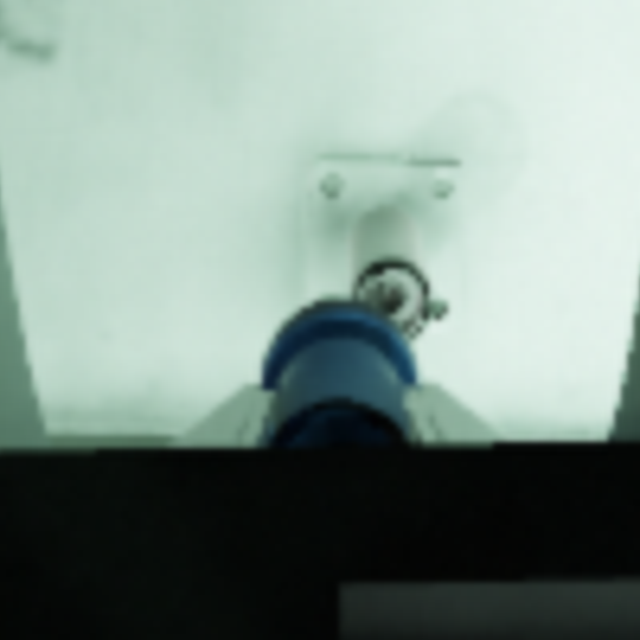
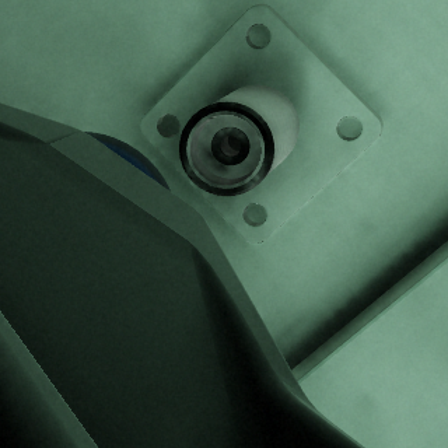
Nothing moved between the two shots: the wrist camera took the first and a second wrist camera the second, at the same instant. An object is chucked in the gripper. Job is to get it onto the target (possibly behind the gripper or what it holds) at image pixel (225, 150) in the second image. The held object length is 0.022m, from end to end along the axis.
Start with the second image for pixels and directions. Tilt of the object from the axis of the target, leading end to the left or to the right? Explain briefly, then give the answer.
Leading end at [85, 222]
10 mm back along its center line: [50, 263]
If it were straight, that would be at [42, 251]
The difference has a component of 7.6 px to the right
At about 13.72 px/mm, that's 7.6 / 13.72 = 0.6 mm
Its back end leans asin(0.6 / 10) = 3° that way, so its leading end points to the left
So: left
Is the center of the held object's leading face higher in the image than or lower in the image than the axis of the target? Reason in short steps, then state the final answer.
Leading end at [85, 222], target at [225, 150]
Gap along the axis ≈ 21.4 mm
Pushed straight on, it lands at [156, 175]
Its miss has a component of 29.4 px toward the bottom of the picture
Scale that way ≈ 11.1 px/mm
Offset = 29.4 / 11.1 = 2.6 mm
So: lower
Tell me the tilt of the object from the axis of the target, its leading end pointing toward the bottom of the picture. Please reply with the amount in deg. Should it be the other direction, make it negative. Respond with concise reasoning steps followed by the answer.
Leading end at [85, 222]
10 mm back along its center line: [50, 263]
If it were straight, that would be at [42, 251]
The difference has a component of 11.4 px toward the bottom of the picture
At about 13.97 px/mm, that's 11.4 / 13.97 = 0.8 mm
Its back end leans asin(0.8 / 10) = 5° that way, so its leading end points toward the top of the picture
So: -5
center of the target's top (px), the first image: [391, 304]
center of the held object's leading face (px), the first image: [339, 377]
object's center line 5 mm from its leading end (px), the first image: [339, 411]
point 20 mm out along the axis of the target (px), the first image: [404, 403]
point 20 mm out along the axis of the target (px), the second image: [170, 190]
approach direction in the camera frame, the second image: [0.39, -0.25, 0.88]
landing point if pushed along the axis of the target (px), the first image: [335, 275]
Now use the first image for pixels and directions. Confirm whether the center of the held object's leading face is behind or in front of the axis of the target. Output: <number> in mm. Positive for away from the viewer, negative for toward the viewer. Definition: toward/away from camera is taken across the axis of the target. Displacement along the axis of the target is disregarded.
-3.5
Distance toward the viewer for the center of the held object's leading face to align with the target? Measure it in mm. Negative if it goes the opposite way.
-3.5
